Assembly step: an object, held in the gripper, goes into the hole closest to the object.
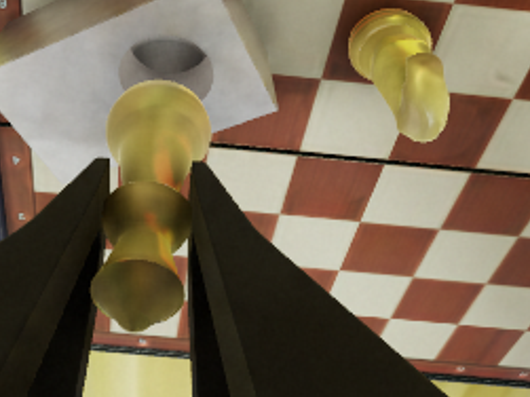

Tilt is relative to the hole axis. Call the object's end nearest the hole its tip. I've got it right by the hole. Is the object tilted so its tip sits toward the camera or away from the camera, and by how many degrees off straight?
Tip away from the camera, 6°
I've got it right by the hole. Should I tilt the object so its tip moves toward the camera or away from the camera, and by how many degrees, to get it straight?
Tip toward the camera, 6°
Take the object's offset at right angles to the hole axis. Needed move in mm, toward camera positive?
1.7 mm
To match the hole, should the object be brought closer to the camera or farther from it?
Closer
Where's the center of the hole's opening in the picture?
(166, 75)
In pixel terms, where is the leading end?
(159, 120)
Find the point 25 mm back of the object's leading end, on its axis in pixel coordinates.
(151, 187)
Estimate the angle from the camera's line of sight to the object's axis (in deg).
35
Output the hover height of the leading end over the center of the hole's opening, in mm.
17.2
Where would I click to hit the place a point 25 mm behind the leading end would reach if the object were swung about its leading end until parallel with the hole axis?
(151, 196)
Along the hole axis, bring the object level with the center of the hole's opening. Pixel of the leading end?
(164, 80)
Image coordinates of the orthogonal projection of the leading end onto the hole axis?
(162, 115)
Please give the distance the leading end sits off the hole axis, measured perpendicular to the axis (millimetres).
1.8
